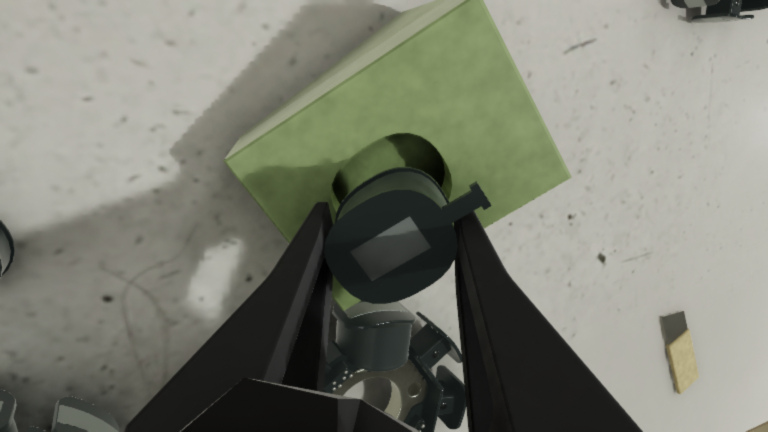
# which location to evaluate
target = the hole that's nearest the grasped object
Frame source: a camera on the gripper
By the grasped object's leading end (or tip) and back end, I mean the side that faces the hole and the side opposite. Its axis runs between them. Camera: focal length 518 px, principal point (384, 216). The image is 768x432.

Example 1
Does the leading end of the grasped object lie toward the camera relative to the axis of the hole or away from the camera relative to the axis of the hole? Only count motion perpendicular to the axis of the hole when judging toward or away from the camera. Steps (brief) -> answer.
Leading end at (393, 219), hole at (391, 190)
Gap along the axis ≈ 12.9 mm
Pushed straight in, it lands at (389, 203)
Its miss has a component of 12.2 px away from the camera
Scale that way ≈ 3.01 px/mm
Offset = 12.2 / 3.01 = 4.1 mm
Answer: away
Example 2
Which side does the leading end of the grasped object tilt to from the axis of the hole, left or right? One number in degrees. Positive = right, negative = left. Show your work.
Leading end at (393, 219)
20 mm back along its center line: (390, 249)
If it were straight, that would be at (400, 250)
The difference has a component of 9.8 px left
At about 3.95 px/mm, that's 9.8 / 3.95 = 2.5 mm
Its back end leans asin(2.5 / 20) = 7° that way, so its leading end points right
Answer: +7
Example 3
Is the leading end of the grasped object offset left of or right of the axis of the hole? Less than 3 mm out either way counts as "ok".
ok
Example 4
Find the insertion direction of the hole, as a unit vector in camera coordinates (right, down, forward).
[-0.08, -0.39, 0.92]
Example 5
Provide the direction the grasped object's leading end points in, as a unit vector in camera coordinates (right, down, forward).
[0.06, -0.36, 0.93]
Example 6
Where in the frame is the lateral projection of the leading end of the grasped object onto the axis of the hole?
(395, 205)
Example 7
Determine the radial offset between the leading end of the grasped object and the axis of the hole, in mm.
4.4
